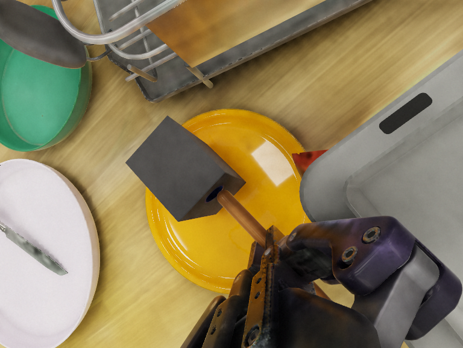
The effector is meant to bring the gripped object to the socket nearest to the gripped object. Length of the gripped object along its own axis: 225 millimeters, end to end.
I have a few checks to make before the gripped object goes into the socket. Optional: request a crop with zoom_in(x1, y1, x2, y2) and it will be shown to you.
zoom_in(170, 140, 270, 240)
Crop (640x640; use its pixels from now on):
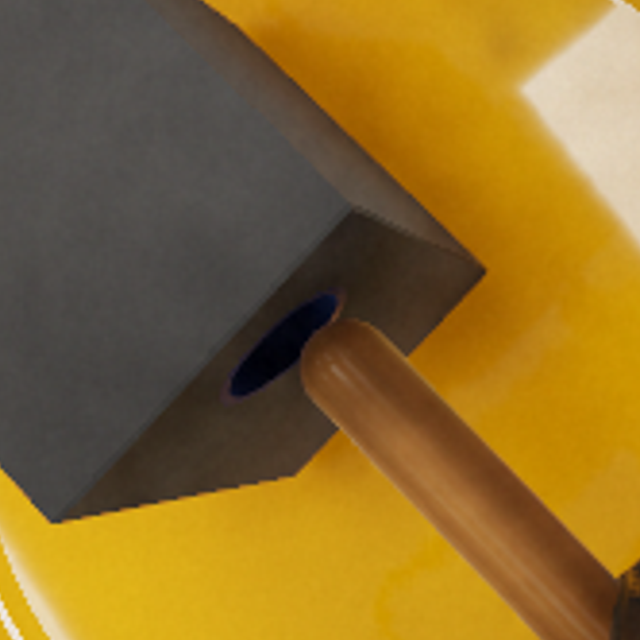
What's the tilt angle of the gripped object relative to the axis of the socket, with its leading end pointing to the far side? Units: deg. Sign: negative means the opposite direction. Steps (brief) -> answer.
If it were straight, the gripped object would be seen about 78° from end-on
It's seen about 85° from end-on
Its rear end leans 85 - 78 = 7° to the far side, so its leading end points to the near side
Final answer: -7
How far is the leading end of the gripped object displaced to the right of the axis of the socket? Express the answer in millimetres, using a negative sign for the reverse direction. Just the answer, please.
+3.4
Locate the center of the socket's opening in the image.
[284, 346]
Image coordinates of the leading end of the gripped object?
[314, 332]
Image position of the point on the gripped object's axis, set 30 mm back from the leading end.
[508, 534]
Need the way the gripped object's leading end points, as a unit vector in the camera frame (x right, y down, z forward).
[-0.70, -0.71, 0.10]
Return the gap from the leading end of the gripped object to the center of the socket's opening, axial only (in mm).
2.4 mm
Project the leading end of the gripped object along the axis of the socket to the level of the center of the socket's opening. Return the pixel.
[299, 317]
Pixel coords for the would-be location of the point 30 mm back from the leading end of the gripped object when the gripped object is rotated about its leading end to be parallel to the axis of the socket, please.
[511, 533]
